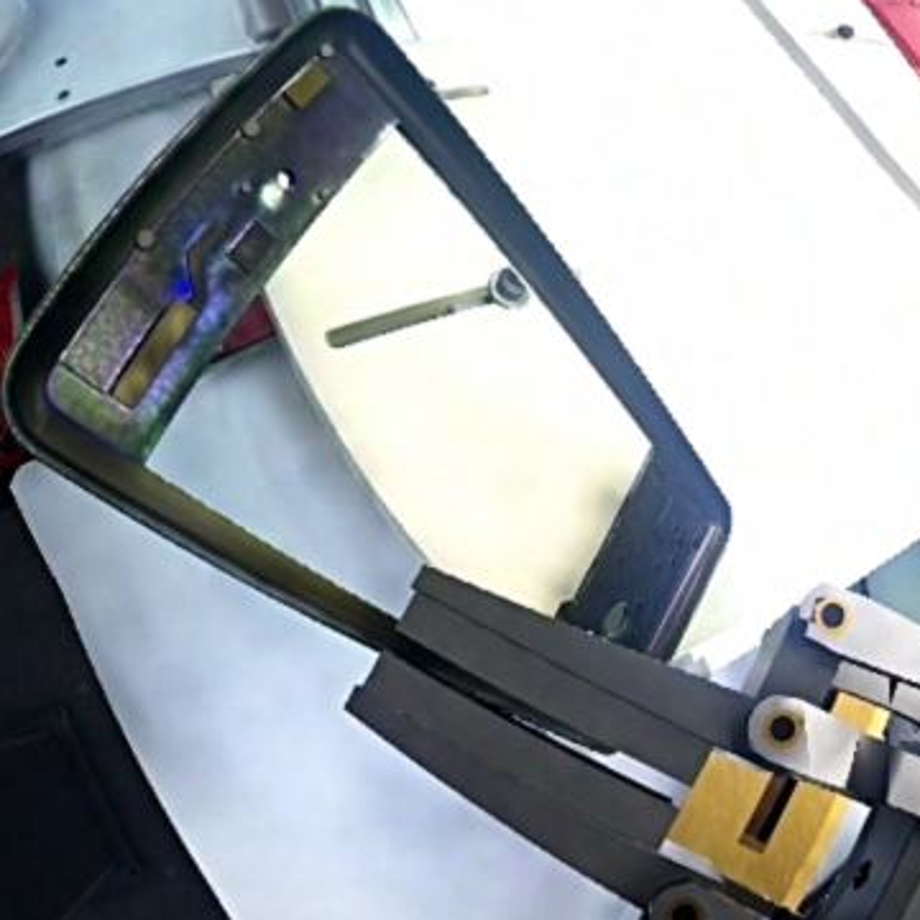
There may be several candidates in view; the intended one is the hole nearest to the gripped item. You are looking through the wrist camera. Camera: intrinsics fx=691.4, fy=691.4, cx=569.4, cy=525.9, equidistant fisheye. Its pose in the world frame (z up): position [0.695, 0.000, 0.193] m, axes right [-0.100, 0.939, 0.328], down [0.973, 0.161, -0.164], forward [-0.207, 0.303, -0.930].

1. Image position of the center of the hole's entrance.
[797, 752]
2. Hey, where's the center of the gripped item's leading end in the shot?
[675, 633]
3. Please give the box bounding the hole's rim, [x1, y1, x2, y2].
[743, 665, 847, 843]
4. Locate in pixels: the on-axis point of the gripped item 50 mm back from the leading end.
[594, 561]
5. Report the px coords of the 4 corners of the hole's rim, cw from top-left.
[824, 665], [847, 672], [765, 843], [743, 832]
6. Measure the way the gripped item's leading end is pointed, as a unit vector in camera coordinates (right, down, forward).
[0.49, 0.46, 0.74]
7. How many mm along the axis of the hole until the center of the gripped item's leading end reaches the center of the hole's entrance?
Unclear at this size: roughly 120 to 153 mm. A closer look would settle it.
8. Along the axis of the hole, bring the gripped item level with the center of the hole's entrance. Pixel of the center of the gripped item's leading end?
[787, 749]
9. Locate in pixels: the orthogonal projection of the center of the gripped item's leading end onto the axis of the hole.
[689, 639]
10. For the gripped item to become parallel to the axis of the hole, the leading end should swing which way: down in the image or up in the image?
Down
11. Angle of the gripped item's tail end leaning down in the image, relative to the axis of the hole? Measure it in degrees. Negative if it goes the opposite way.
+4
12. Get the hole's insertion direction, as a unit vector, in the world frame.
[0.31, 0.77, -0.56]
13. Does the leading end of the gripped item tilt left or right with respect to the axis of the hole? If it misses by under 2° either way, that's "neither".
neither
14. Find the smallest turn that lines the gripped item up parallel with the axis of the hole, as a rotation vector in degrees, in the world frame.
[2, -3, -3]
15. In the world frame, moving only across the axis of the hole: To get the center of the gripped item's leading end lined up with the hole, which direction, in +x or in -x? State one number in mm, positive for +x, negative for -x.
+1.4
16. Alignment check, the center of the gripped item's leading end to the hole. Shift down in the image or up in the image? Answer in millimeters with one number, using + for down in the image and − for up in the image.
+2.9
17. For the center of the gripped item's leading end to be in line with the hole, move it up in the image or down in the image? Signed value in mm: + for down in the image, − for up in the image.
+2.9
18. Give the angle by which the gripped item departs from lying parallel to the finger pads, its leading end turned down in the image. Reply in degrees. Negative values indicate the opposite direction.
0
